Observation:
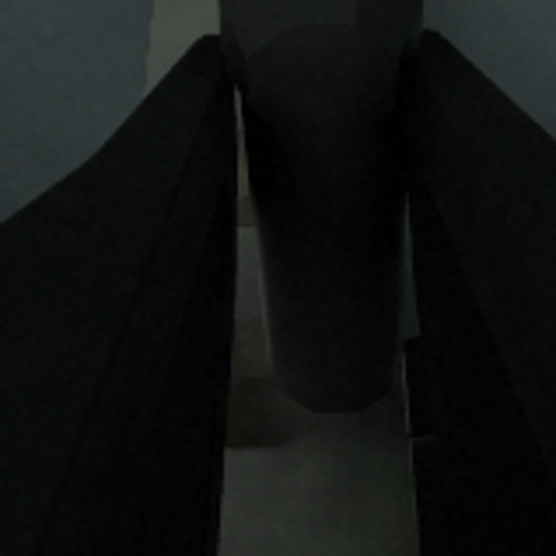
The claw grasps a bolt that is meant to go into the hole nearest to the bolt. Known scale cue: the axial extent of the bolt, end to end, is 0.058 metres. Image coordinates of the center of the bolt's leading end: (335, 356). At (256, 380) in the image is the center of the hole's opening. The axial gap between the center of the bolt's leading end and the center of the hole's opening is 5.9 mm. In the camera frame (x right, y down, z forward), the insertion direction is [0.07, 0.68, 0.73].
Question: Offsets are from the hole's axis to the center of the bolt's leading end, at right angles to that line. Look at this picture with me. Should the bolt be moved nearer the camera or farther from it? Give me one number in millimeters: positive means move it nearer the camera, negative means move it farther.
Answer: -1.2 mm
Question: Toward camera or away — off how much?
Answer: 1.2 mm toward the camera.
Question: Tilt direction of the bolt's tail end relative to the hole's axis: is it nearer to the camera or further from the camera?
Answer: further
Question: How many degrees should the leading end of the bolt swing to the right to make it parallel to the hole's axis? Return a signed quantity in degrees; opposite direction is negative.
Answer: 2
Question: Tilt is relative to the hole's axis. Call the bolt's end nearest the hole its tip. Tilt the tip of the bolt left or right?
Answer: Right
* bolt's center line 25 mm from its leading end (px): (329, 210)
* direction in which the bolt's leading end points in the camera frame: [0.06, 0.79, 0.61]
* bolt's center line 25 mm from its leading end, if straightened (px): (327, 241)
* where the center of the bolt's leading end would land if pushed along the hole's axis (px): (336, 379)
